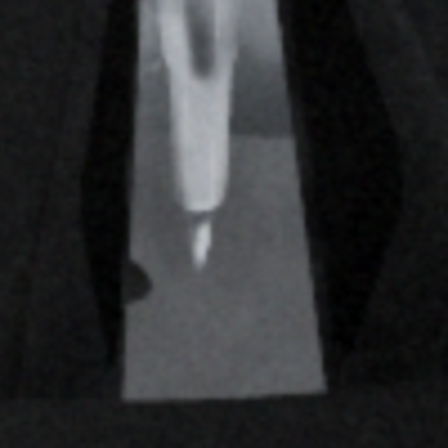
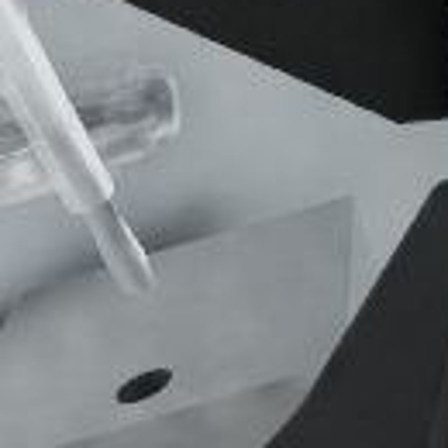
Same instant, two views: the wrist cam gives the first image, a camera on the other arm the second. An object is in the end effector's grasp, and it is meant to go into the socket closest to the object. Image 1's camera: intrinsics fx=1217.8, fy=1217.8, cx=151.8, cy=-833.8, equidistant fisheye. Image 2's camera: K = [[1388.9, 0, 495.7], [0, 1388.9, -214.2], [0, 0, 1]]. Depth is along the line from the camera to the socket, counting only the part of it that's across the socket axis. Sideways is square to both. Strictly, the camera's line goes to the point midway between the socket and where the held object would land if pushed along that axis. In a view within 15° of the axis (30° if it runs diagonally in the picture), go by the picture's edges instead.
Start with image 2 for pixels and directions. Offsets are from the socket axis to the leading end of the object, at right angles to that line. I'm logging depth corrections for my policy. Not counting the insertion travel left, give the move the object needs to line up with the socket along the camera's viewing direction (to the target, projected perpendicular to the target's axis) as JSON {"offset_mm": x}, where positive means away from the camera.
{"offset_mm": -6}
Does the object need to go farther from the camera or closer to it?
Closer to the camera, by 6 mm.
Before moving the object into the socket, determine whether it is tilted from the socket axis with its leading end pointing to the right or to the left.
Right
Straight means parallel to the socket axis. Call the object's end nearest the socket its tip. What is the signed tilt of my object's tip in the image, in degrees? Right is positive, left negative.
8°
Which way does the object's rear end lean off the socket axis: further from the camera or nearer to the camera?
Nearer
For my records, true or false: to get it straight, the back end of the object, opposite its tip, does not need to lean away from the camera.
False
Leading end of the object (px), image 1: (198, 258)
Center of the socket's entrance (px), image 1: (123, 280)
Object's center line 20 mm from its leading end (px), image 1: (199, 178)
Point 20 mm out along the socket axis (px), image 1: (176, 209)
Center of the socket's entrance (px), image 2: (143, 386)
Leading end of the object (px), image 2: (141, 289)
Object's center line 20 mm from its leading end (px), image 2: (80, 177)
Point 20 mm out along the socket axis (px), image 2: (96, 241)
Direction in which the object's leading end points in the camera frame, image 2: [0.27, 0.85, 0.45]
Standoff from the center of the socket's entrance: 10 mm
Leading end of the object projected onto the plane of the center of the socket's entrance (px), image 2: (163, 357)
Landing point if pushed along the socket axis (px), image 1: (172, 291)
